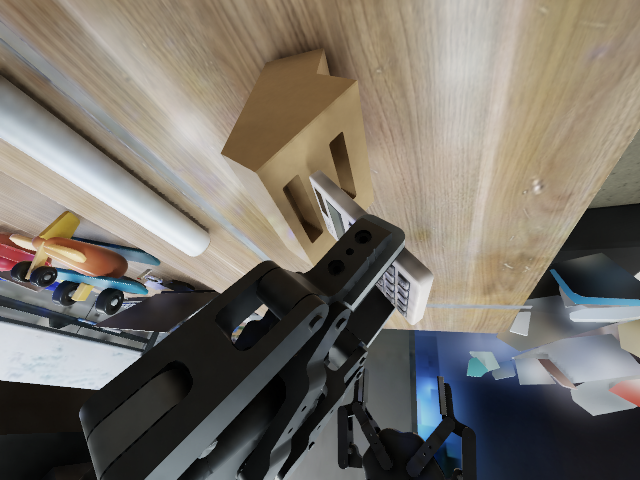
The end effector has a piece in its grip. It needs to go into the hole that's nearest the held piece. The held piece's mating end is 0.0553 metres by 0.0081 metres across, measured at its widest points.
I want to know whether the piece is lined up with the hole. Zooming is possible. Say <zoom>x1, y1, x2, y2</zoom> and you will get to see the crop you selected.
<zoom>260, 50, 590, 380</zoom>
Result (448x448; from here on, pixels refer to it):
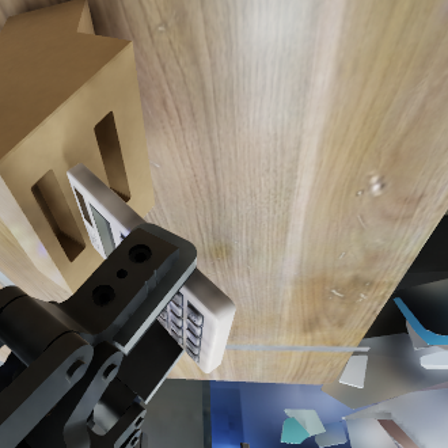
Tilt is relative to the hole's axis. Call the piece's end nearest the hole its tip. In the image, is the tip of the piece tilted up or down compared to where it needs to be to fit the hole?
up
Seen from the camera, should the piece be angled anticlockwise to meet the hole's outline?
Yes
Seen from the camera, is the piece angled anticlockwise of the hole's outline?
No
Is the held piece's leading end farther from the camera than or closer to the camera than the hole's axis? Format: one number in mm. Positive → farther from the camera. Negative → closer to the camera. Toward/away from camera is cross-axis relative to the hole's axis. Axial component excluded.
0.5
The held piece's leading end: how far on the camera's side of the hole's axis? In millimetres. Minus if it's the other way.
-0.5
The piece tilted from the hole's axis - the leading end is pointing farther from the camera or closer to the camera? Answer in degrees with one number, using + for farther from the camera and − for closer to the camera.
7
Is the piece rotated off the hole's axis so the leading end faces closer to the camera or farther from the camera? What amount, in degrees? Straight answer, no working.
7° farther
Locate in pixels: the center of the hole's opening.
(62, 221)
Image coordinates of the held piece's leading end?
(86, 207)
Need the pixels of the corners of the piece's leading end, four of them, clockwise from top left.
(64, 169), (80, 160), (103, 237), (91, 245)
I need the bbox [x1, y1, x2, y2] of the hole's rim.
[29, 167, 86, 263]
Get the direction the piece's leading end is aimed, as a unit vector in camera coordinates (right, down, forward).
[-0.51, -0.64, 0.58]
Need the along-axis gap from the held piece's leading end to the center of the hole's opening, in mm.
8.5
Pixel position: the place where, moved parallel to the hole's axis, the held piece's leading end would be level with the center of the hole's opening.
(74, 201)
